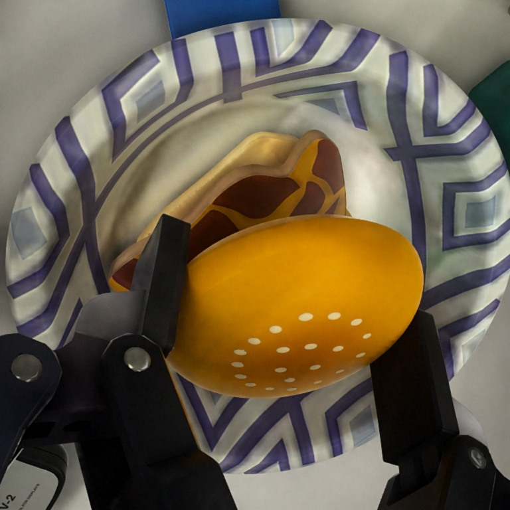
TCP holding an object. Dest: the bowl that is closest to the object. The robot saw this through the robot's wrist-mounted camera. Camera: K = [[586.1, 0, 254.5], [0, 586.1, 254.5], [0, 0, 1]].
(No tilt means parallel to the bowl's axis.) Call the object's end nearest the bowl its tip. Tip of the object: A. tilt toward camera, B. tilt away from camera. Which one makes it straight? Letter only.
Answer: B
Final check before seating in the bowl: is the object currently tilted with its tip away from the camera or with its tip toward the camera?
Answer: It is tilted with its tip 23° toward the camera.
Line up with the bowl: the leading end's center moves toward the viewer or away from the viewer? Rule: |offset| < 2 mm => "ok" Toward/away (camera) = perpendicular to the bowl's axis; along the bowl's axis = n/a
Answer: away
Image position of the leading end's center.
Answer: (284, 294)
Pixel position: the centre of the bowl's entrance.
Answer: (276, 294)
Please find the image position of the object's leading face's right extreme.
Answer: (402, 259)
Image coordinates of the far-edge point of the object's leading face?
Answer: (307, 349)
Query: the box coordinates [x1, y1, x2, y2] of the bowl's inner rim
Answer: [43, 63, 488, 458]
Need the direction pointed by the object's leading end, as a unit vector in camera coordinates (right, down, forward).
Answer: [-0.19, -0.76, 0.62]
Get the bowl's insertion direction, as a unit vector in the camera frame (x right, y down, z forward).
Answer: [-0.15, -0.46, 0.88]
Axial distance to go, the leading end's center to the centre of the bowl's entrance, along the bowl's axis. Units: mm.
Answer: 14 mm
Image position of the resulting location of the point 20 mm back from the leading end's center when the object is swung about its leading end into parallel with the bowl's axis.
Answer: (301, 338)
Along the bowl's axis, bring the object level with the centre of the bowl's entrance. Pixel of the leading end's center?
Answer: (275, 270)
